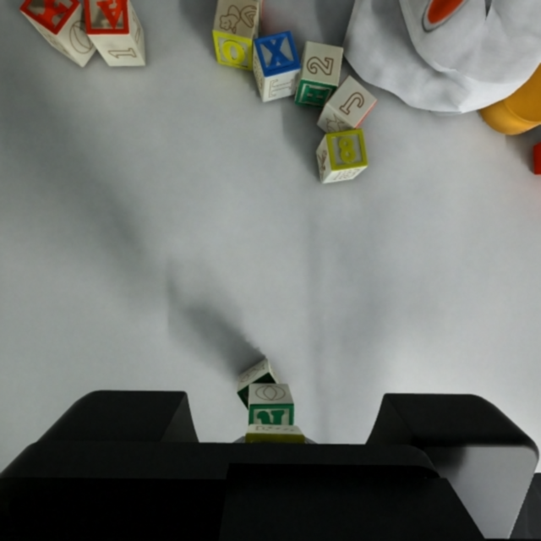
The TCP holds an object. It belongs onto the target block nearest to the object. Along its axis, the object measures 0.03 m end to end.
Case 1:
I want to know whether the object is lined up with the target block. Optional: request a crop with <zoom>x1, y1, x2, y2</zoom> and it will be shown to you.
<zoom>210, 370, 340, 500</zoom>
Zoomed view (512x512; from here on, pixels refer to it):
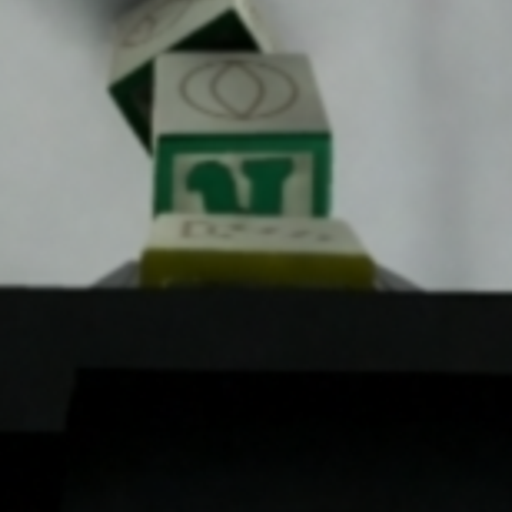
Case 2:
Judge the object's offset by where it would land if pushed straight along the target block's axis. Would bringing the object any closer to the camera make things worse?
No
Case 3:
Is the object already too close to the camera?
No
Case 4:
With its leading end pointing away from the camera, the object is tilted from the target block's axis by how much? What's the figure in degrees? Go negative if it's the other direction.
25.2
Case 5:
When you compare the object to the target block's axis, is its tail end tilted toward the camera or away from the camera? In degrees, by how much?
Toward, 25.2°
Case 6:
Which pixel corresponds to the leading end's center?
[250, 333]
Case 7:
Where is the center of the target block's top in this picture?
[242, 223]
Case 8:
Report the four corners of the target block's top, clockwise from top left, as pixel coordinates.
[153, 134], [336, 132], [330, 311], [148, 315]
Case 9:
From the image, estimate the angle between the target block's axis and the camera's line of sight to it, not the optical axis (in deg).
33.0°
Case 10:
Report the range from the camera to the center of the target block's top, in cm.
19.4 cm
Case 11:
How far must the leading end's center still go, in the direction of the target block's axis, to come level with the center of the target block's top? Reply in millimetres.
18.7 mm
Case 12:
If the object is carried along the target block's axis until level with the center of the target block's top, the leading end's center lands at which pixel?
[240, 248]
